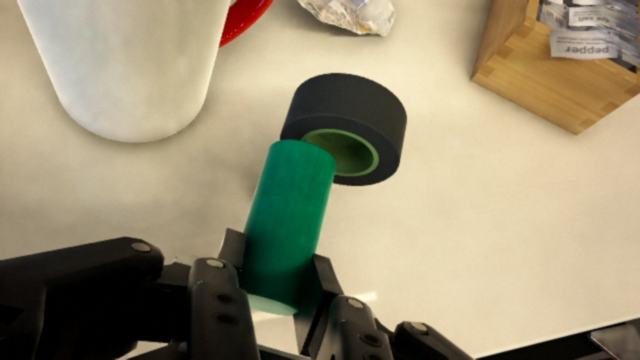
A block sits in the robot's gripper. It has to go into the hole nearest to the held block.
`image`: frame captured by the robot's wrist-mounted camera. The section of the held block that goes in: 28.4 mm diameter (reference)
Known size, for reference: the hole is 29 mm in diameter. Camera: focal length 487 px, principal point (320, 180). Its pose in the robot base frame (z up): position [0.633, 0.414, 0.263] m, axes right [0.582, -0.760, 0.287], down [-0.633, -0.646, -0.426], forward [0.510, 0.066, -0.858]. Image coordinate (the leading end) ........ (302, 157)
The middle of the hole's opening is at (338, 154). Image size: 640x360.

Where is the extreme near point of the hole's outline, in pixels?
(345, 134)
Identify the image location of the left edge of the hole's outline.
(304, 144)
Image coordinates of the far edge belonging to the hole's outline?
(332, 171)
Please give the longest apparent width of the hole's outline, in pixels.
71 px
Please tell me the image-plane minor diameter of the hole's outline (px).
39 px
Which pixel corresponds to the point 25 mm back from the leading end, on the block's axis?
(287, 213)
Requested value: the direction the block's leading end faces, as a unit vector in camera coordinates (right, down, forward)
[0.22, -0.87, 0.44]
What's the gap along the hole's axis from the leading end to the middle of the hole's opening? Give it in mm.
5.2 mm
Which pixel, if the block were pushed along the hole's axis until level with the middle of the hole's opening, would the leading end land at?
(305, 147)
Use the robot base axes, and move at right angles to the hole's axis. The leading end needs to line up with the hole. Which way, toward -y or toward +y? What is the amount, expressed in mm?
-y, 12.2 mm
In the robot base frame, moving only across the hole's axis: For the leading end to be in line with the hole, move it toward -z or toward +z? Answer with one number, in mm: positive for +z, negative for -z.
3.7
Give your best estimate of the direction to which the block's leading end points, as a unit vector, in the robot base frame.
[0.90, 0.42, 0.06]
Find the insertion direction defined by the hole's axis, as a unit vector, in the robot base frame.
[0.92, 0.40, 0.00]
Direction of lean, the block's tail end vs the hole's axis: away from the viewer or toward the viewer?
Away
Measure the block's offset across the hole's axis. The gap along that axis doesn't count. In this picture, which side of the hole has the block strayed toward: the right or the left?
It has strayed toward the left.
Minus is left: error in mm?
-13.7 mm
